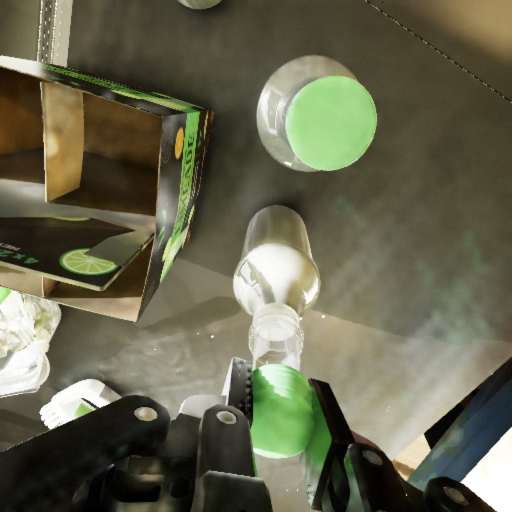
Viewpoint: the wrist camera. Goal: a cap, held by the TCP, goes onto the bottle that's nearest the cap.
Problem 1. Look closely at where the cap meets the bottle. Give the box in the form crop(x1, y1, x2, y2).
crop(200, 320, 340, 460)
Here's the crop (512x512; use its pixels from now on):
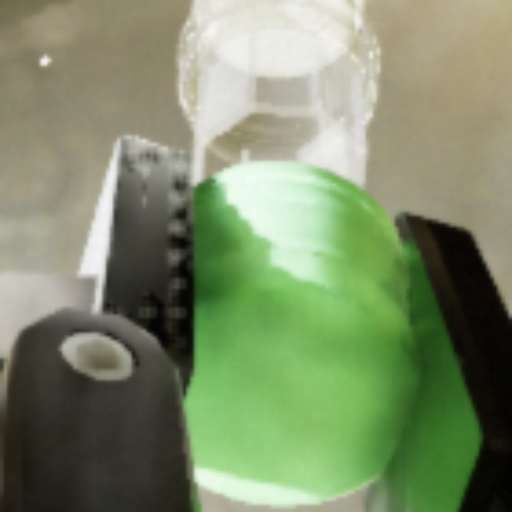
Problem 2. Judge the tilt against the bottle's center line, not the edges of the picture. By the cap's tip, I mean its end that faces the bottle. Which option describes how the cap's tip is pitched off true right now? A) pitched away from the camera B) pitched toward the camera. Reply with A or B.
A
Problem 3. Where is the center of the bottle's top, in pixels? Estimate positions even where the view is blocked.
[277, 174]
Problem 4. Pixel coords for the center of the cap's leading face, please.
[278, 263]
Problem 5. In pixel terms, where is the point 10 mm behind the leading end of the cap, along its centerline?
[278, 339]
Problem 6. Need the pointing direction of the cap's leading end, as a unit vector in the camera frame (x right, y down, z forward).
[0.05, -0.33, 0.94]
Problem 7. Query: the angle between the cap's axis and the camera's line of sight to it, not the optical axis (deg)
41
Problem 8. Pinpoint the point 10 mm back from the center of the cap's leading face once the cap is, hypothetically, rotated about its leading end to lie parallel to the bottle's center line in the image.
[278, 346]
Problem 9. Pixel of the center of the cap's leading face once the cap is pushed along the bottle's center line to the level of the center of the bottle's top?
[279, 174]
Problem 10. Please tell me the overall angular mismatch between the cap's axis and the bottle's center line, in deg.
5
